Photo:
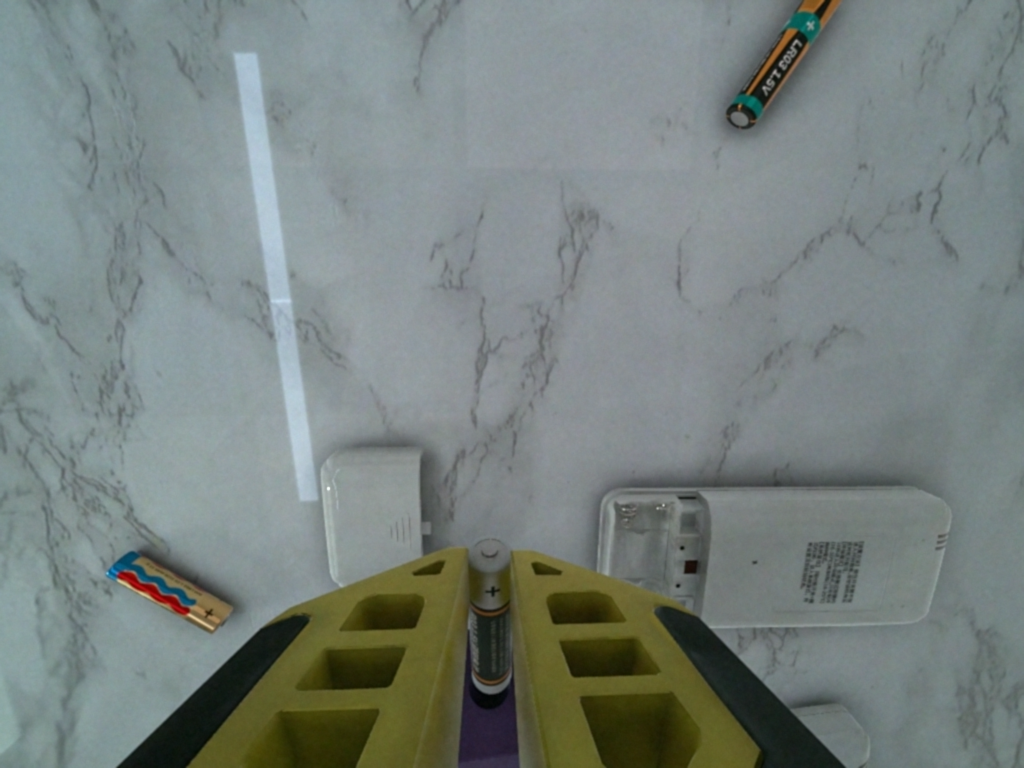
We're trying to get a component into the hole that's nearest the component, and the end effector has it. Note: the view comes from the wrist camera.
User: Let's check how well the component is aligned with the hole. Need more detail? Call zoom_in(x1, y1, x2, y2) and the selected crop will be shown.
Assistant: zoom_in(360, 540, 570, 750)
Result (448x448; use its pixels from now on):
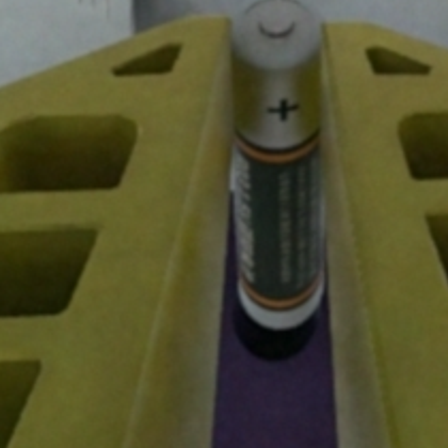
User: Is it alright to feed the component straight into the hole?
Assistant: No. Swing the component's rear end 8° toward the camera, pivoting on its leading end. Shift the component 0.8 mm left and 1.7 mm away from the camera. Then guide it straight in.
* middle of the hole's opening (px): (275, 307)
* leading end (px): (281, 285)
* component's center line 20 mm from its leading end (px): (279, 178)
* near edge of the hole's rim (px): (276, 361)
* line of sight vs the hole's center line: 20°
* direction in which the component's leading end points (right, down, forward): [-0.01, 0.90, 0.43]
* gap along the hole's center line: 10.8 mm
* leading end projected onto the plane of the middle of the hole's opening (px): (282, 322)
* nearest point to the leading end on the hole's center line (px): (274, 269)
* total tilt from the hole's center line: 8°
